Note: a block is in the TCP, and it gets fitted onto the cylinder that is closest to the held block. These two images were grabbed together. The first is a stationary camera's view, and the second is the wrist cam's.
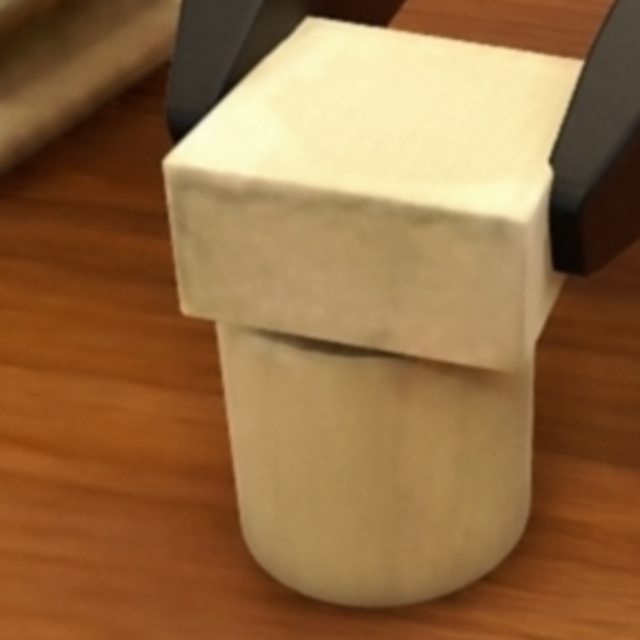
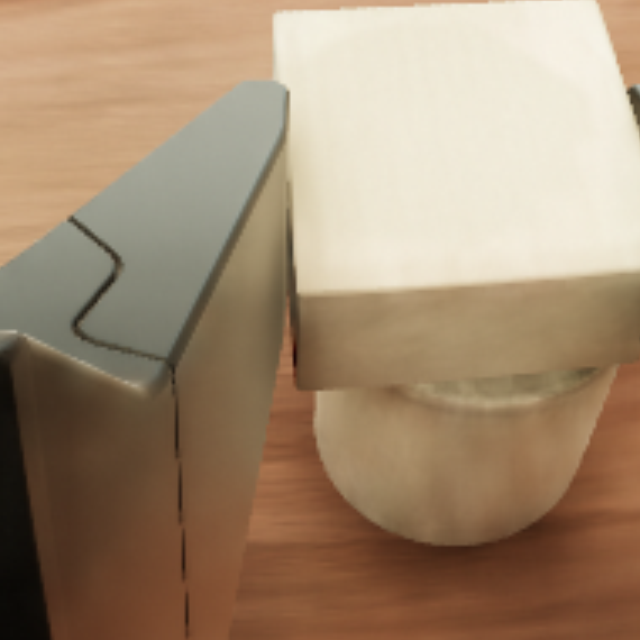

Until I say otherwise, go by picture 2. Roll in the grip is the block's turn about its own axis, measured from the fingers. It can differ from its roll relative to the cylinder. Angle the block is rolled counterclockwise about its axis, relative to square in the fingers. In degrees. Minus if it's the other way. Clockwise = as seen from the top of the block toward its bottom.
5
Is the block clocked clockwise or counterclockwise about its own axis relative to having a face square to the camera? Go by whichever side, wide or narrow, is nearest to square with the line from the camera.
counterclockwise
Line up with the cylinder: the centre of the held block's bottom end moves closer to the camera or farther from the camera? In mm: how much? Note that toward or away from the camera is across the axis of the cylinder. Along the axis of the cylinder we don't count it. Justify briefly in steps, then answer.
Picture 2: bottom at (447,238), cylinder at (485,263)
Picture 1: bottom at (407,256), cylinder at (376,260)
Let g be the gap along the axis, d the offset away from picture 2's camera, and s the offset to the right in picture 2
s ≈ -3.7 mm
In picture 2 it looks 1.4 mm out along the axis: 0.6 g + 0.8 d + 0.02 s = 1.4
In picture 1 it looks 0.3 mm out along the axis: 0.83 g - 0.43 d + 0.35 s = 0.3
Solving: g = 2.1 mm, d = 0.3 mm
So: closer, 0.3 mm
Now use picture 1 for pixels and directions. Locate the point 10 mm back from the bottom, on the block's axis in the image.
(405,157)
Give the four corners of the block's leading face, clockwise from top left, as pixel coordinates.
(312,154), (601,203), (521,378), (178,317)
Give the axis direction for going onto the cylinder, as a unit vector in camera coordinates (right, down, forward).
[-0.09, 0.80, 0.59]
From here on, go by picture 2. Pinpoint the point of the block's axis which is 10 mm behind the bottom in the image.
(459,167)
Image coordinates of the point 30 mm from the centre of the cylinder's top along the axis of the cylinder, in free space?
(535,16)
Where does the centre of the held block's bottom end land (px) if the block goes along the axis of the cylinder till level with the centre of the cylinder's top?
(445,252)
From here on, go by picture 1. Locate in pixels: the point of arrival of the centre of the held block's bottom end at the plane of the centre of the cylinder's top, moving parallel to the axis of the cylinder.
(408,275)
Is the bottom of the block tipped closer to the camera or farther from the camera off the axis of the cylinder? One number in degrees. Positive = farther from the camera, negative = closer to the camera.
-1
